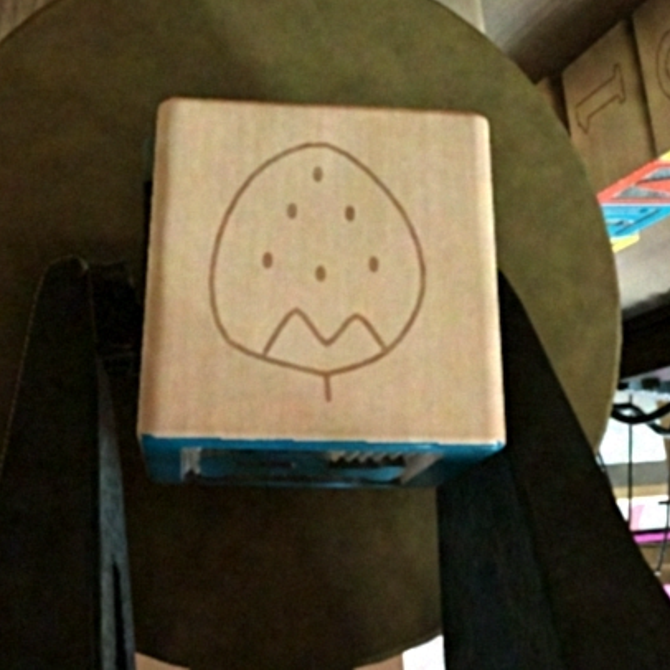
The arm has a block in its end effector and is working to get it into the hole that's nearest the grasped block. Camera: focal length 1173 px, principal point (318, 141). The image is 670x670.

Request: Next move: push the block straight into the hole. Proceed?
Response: Not yet. Swing the block's tail end 8° to the right and 3° toward the bottom of the picture, pivoting on its leading end. Turn it 4° anticlockwise, as seen from its tail end. Shift the block 1.5 mm to the right and 10.7 mm toward the top of the picture. Then guide it straight in.
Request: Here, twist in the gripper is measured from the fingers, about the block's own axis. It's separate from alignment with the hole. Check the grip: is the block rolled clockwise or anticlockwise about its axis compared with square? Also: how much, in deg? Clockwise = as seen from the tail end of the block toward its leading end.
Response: Clockwise, 1°
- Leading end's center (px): (295, 343)
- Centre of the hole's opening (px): (285, 272)
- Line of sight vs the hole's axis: 19°
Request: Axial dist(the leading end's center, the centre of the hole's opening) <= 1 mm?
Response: No
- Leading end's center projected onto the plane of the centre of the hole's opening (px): (272, 361)
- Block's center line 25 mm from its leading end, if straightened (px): (361, 294)
